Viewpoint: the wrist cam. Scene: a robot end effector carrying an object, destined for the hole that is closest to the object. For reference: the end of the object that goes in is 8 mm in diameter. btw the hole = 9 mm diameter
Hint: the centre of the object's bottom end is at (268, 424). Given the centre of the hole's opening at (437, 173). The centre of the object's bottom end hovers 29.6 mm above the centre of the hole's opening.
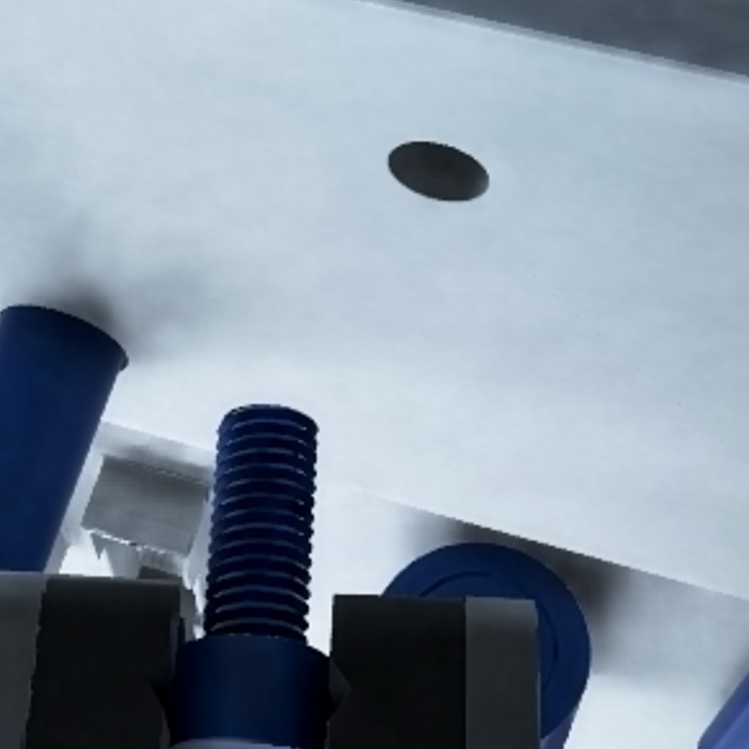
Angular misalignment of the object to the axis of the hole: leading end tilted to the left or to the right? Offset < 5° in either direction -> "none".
left
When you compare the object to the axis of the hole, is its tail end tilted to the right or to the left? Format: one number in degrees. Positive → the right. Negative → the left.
13
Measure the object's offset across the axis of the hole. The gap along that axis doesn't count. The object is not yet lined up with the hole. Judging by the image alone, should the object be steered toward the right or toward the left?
Toward the right
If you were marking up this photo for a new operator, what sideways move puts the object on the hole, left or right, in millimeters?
Right, 7 mm
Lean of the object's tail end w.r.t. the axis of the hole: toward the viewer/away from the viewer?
toward
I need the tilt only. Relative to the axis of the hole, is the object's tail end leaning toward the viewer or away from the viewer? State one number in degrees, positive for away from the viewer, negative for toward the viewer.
-6
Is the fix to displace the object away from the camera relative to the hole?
Yes
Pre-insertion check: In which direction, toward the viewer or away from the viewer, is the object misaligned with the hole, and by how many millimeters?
Toward the viewer, 4 mm
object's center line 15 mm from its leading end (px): (257, 597)
